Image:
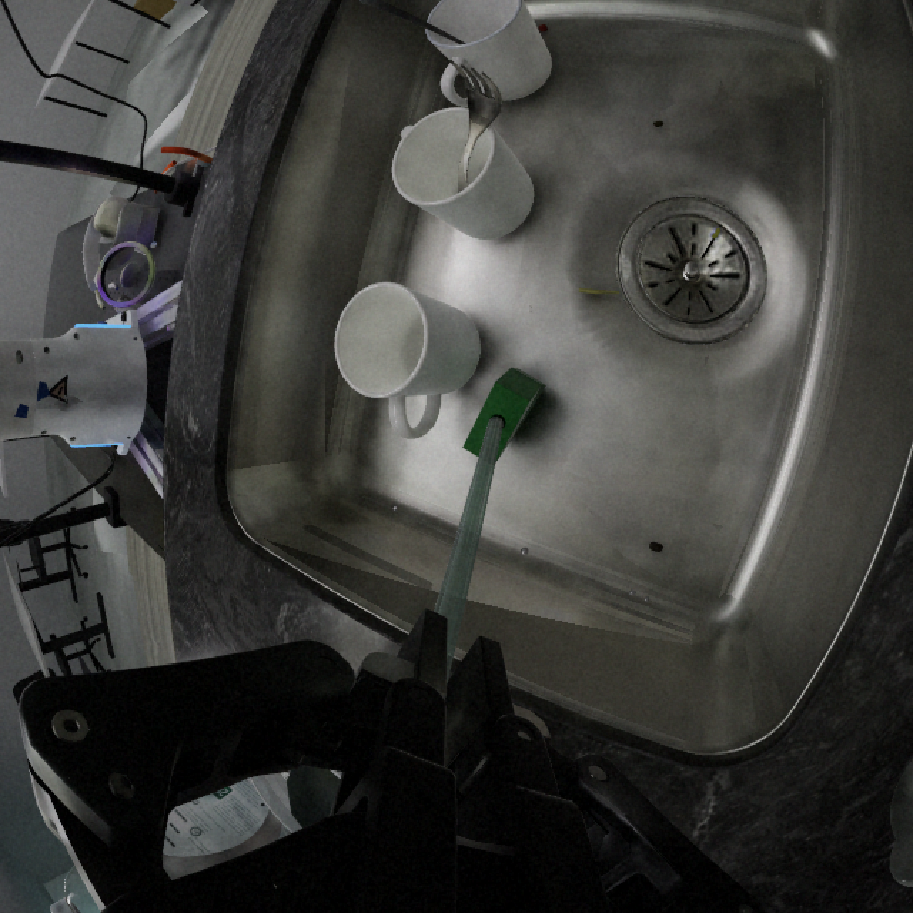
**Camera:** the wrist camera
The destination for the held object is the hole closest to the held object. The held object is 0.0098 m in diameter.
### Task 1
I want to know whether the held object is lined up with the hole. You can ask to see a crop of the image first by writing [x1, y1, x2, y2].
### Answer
[380, 330, 530, 480]
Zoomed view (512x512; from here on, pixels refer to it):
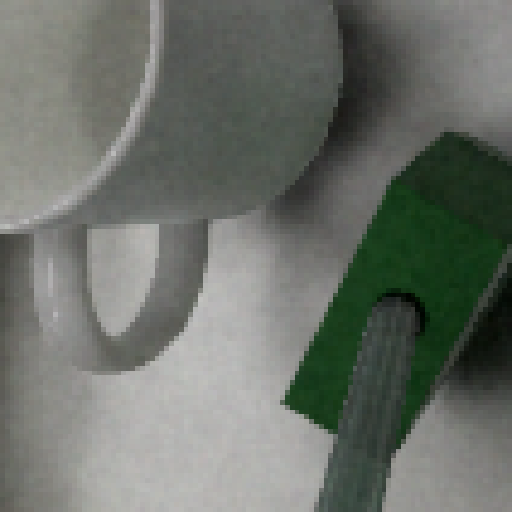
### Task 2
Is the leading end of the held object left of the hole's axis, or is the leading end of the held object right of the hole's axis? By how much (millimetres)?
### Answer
0 mm
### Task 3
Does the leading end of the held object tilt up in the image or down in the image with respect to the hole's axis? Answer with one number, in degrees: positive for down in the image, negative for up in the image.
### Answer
-2
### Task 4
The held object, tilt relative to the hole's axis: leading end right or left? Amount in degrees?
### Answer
Left, 11°
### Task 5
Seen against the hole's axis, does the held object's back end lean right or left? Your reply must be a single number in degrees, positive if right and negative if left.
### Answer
11
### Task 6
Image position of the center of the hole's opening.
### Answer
[399, 317]
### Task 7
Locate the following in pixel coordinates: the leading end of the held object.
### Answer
[393, 322]
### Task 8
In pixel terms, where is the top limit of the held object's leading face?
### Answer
[394, 298]
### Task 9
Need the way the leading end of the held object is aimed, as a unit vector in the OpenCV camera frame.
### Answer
[0.17, -0.44, 0.88]
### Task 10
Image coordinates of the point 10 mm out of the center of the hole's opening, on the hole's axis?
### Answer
[385, 334]
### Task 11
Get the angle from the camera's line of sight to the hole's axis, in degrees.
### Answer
25°
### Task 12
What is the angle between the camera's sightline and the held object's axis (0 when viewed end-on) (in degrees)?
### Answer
22°
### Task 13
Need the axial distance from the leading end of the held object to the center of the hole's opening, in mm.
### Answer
3 mm
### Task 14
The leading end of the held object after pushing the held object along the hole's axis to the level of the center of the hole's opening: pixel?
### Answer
[397, 317]
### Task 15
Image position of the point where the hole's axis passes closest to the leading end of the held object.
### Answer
[396, 321]
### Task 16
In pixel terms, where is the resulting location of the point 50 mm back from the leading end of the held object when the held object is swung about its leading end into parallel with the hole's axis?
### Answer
[311, 422]
